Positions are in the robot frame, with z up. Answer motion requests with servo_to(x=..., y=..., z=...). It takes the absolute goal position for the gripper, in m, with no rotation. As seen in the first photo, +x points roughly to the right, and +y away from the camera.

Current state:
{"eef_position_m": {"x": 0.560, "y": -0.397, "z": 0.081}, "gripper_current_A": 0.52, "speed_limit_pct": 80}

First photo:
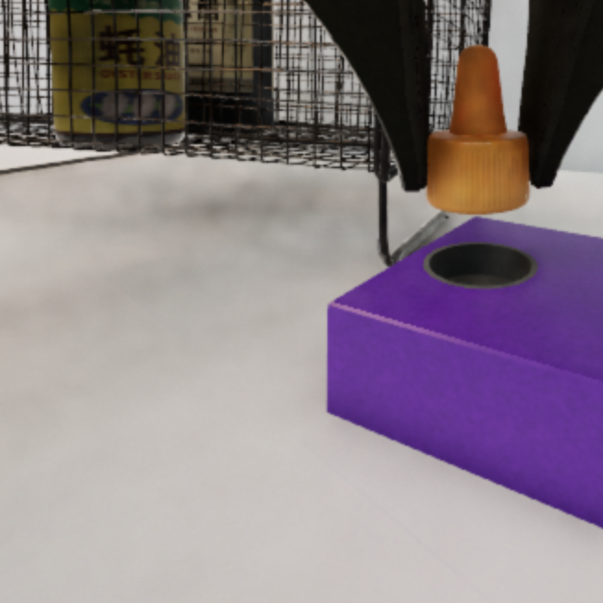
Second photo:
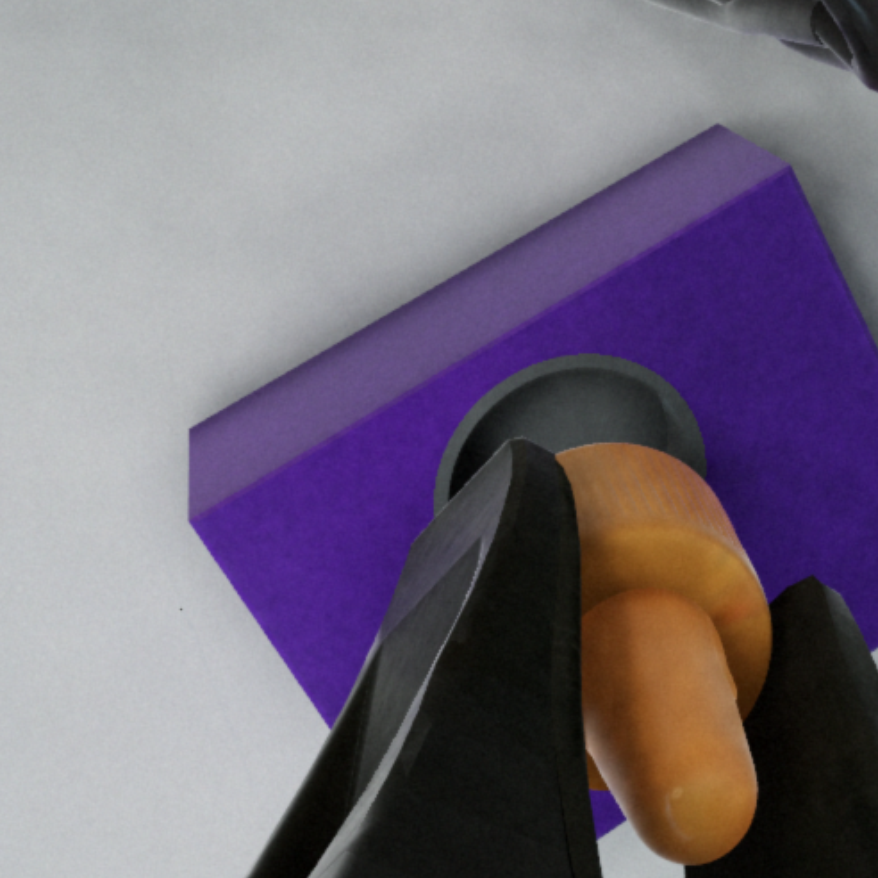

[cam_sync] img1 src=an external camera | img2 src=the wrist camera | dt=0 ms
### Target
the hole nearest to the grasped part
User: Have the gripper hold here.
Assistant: servo_to(x=0.560, y=-0.397, z=0.081)
